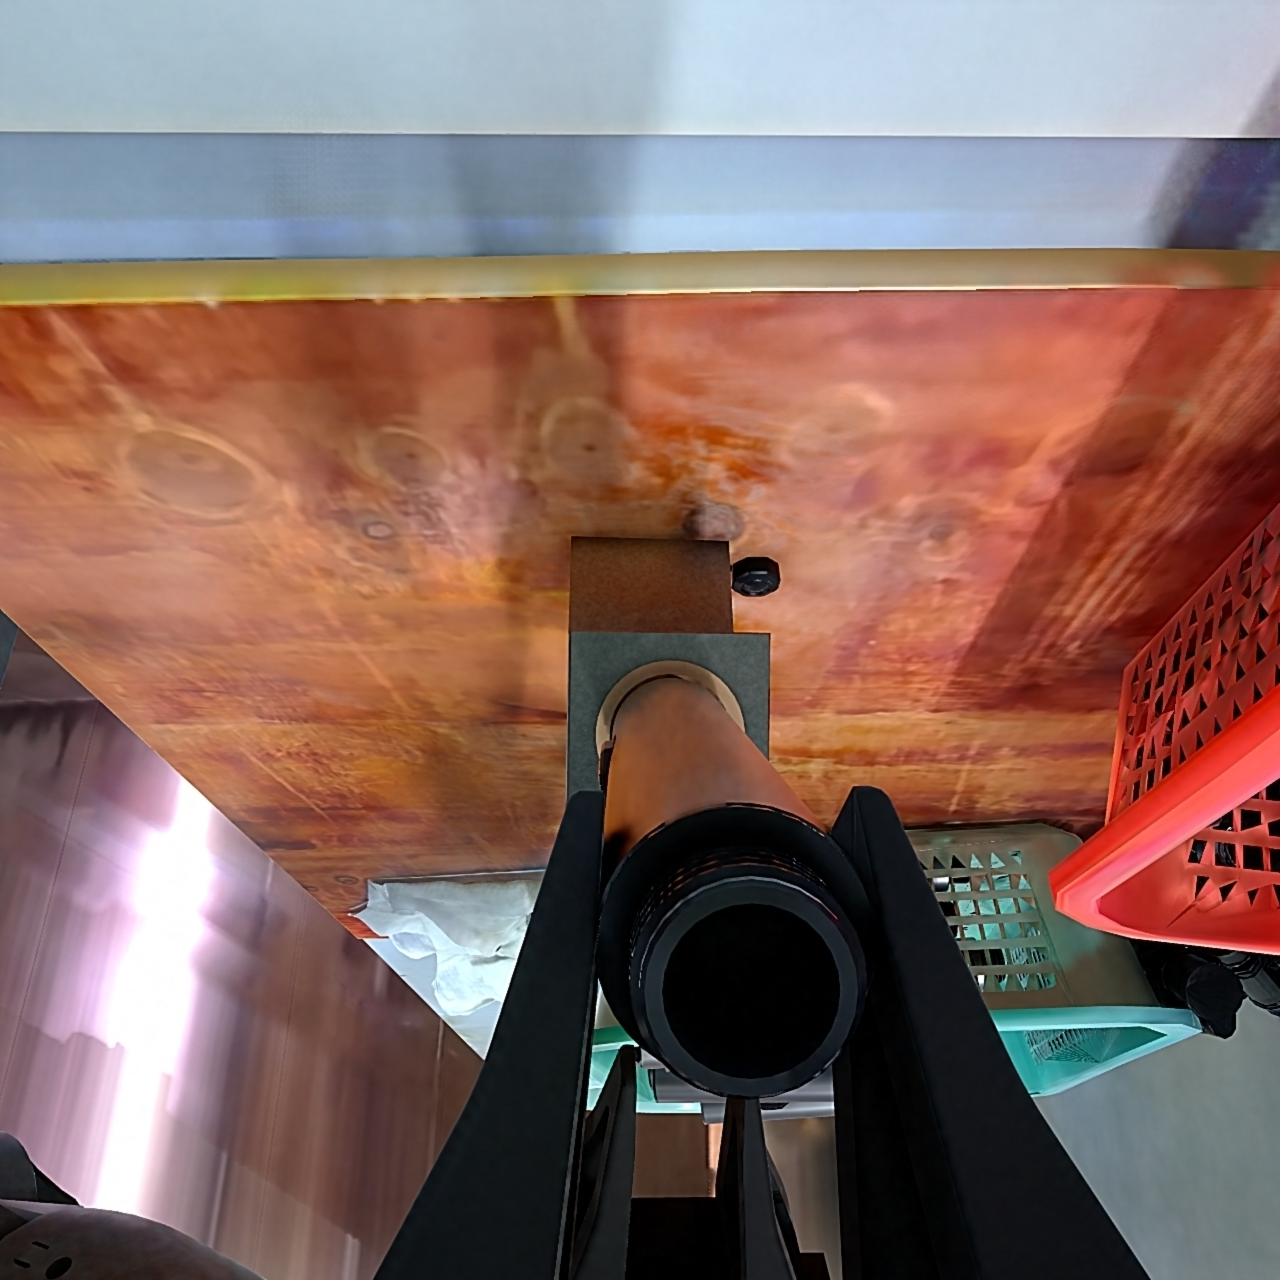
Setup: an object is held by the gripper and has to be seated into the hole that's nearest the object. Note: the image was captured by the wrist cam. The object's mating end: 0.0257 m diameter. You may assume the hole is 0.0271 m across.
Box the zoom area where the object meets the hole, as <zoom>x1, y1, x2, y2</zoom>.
<zoom>550, 600, 800, 850</zoom>
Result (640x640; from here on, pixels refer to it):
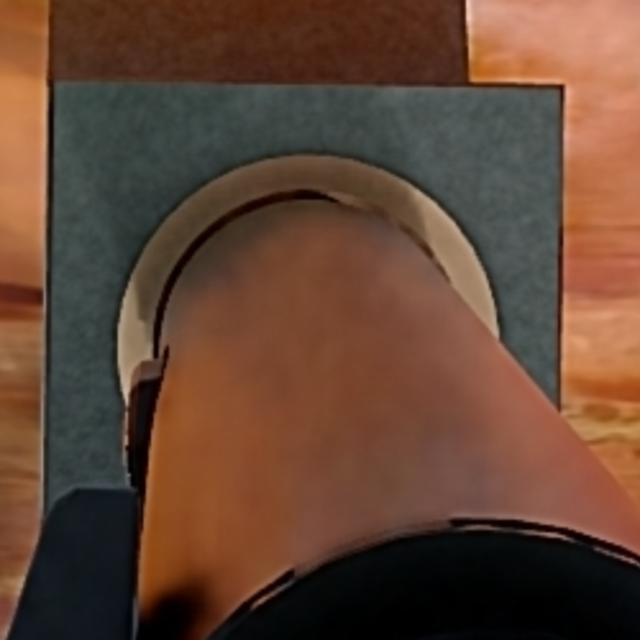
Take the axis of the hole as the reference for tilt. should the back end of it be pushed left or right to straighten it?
right
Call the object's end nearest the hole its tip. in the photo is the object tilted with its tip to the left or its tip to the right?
right
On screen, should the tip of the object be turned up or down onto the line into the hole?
down
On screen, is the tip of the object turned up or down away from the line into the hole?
up
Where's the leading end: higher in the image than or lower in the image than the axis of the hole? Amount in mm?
0.0 mm
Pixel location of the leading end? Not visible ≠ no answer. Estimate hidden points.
(309, 347)
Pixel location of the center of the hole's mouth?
(309, 346)
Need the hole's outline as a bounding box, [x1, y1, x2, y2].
[152, 189, 464, 503]
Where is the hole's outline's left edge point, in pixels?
(152, 347)
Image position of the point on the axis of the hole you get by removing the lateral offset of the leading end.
(310, 347)
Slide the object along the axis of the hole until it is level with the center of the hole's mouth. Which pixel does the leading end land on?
(307, 346)
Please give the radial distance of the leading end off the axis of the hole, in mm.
0.1
